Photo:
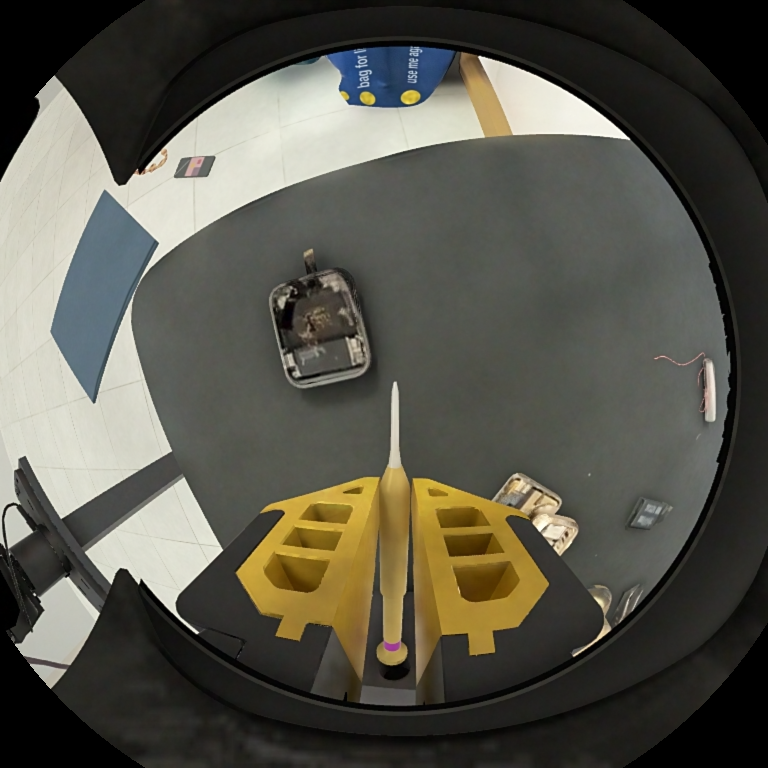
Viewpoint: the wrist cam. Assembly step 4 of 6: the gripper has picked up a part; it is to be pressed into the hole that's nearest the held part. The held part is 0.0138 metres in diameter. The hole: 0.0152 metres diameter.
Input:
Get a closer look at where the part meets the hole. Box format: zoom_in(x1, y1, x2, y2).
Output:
zoom_in(310, 570, 440, 700)
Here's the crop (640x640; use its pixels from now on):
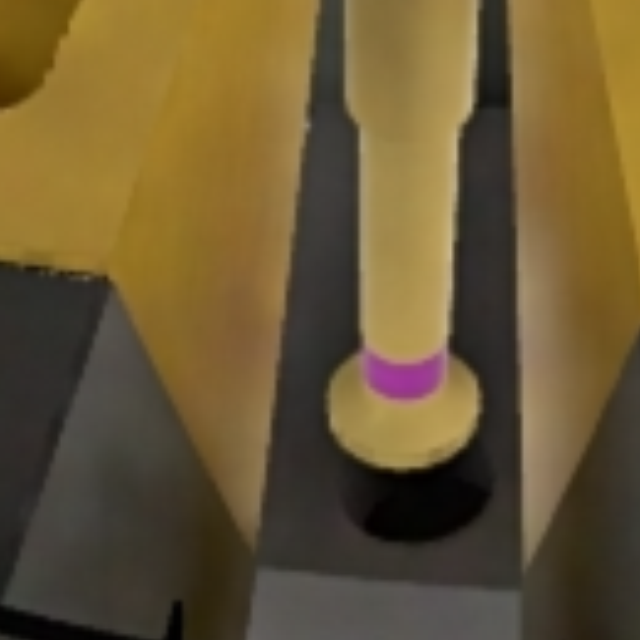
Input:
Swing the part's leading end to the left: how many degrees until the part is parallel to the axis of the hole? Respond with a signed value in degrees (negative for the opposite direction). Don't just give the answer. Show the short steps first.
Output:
Leading end at (403, 416)
50 mm back along its center line: (409, 91)
If it were straight, that would be at (303, 103)
The difference has a component of 105.1 px to the right
At about 13.27 px/mm, that's 105.1 / 13.27 = 7.9 mm
Its rear end leans asin(7.9 / 50) = 9° that way, so its leading end points to the left
=> -9
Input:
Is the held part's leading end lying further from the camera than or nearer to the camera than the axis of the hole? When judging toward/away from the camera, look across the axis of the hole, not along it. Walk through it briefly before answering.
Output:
Leading end at (403, 416), hole at (415, 480)
Gap along the axis ≈ 7.4 mm
Pushed straight in, it lands at (414, 449)
Its miss has a component of 30.1 px further from the camera
Scale that way ≈ 7.98 px/mm
Offset = 30.1 / 7.98 = 3.8 mm
=> further
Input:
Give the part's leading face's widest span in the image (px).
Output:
149
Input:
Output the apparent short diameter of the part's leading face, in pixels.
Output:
111
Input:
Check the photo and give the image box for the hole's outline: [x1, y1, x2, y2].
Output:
[336, 420, 495, 544]
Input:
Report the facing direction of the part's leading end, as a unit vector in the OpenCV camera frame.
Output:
[0.00, 0.99, 0.15]
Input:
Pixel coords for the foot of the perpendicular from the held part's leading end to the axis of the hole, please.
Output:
(403, 448)
